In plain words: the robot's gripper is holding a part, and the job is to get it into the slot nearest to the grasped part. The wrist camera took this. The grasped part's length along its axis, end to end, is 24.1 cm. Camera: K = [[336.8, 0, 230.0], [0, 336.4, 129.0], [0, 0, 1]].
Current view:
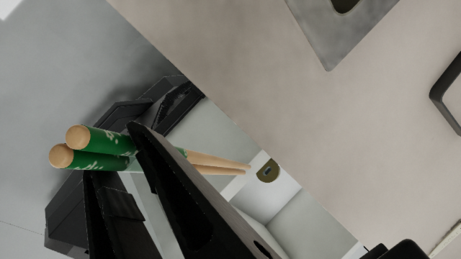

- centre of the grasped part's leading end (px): x=246, y=169
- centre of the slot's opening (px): x=267, y=171
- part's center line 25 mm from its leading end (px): x=240, y=169
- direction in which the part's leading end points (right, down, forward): [0.25, 0.14, 0.96]

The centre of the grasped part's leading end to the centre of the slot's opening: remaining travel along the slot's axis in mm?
Can't tell exactly from nearly end-on: about 106 to 152 mm. A look from the side would help.
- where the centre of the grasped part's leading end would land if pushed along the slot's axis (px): x=260, y=169

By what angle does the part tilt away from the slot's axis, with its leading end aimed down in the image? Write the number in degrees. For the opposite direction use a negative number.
2

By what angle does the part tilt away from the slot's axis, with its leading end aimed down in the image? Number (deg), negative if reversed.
2

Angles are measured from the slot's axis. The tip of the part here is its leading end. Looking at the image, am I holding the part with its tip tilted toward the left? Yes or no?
No

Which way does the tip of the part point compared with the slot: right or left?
Right

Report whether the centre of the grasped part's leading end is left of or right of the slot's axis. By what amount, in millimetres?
8 mm left

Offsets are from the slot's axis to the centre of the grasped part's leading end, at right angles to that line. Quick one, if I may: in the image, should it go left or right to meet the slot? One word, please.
right
